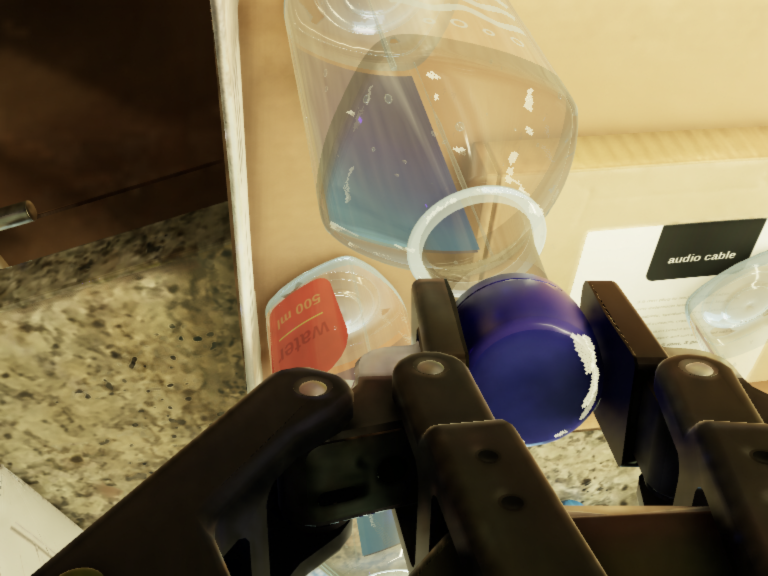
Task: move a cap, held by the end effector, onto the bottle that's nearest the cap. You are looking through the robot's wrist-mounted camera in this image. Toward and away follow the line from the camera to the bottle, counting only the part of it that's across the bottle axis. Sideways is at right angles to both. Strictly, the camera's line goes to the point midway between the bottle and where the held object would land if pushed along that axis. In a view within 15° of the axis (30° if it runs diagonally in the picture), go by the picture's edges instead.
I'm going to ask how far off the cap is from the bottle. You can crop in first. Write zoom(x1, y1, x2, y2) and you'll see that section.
zoom(290, 130, 610, 450)
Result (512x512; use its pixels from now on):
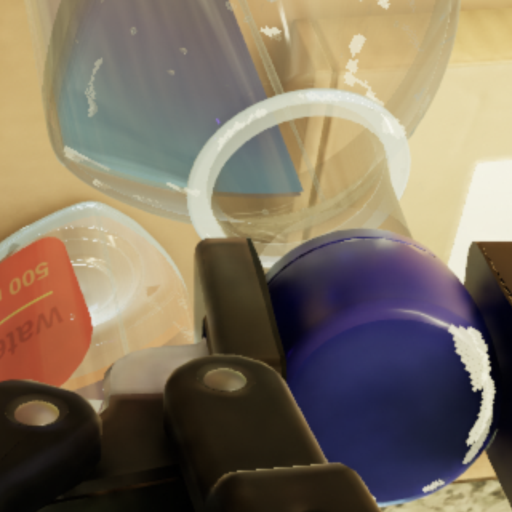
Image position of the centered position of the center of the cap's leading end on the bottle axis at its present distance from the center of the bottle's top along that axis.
[351, 319]
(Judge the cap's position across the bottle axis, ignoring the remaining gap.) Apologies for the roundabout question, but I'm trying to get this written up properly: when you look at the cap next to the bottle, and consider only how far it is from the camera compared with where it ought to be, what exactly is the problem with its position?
It's too far from the camera
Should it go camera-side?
Yes.
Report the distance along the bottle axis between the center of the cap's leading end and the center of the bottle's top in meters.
0.0089 m
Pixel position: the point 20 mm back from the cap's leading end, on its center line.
[383, 405]
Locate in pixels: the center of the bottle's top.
[333, 272]
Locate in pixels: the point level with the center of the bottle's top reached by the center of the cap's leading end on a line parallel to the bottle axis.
[334, 281]
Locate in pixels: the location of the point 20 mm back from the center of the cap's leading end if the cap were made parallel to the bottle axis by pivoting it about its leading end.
[398, 447]
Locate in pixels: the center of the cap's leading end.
[352, 328]
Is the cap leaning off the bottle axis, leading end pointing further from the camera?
Yes
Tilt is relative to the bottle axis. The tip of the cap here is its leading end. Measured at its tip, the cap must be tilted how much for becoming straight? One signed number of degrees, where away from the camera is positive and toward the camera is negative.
-21°
